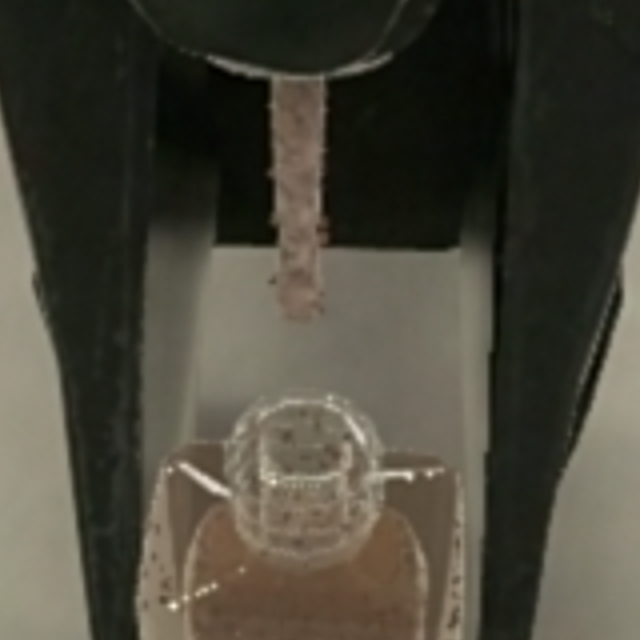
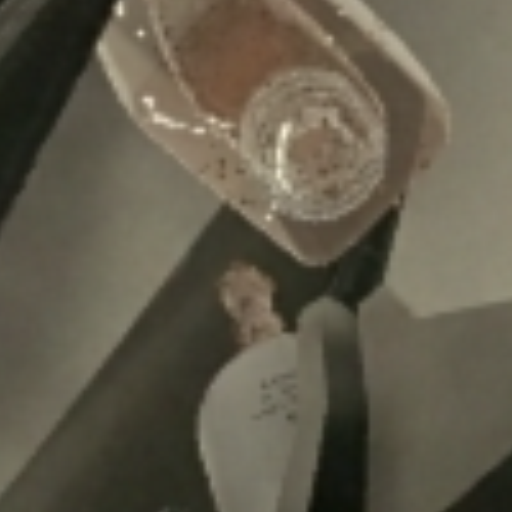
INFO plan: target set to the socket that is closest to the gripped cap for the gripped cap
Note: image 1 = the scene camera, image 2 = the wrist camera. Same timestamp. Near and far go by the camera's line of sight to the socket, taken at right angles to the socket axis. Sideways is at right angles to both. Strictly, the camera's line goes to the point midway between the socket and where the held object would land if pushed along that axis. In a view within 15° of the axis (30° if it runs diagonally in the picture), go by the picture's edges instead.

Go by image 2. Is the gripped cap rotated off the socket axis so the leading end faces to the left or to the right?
right

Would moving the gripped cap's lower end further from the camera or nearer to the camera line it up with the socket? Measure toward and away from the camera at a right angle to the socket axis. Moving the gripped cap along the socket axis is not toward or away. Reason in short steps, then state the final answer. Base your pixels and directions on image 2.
Image 2: leading end at (239, 275), socket at (323, 161)
Image 1: leading end at (302, 316), socket at (304, 437)
Let g be the gap along the axis, d the offset away from image 2's camera, and s the offset to the right in image 2
s ≈ -11.0 mm
In image 2 it looks 3.8 mm out along the axis: 0.41 g + 0.91 d + 0.06 s = 3.8
In image 1 it looks 9.5 mm out along the axis: 0.67 g + 0.28 d - 0.69 s = 9.5
Solving: g = 1.0 mm, d = 4.5 mm
Answer: nearer

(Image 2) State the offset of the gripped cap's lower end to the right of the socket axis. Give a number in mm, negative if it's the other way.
-11.0

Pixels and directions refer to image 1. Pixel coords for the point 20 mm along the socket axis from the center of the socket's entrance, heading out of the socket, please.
(301, 221)

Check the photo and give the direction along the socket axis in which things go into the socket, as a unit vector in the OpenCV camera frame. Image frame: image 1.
[-0.05, 0.68, 0.73]

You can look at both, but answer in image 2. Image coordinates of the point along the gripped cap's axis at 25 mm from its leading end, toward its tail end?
(292, 417)

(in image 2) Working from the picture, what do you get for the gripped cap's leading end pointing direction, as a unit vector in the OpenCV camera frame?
[-0.17, -0.43, 0.89]

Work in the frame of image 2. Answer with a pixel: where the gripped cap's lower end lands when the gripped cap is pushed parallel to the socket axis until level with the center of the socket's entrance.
(237, 271)

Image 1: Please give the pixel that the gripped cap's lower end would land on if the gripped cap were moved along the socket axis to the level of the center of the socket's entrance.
(302, 326)
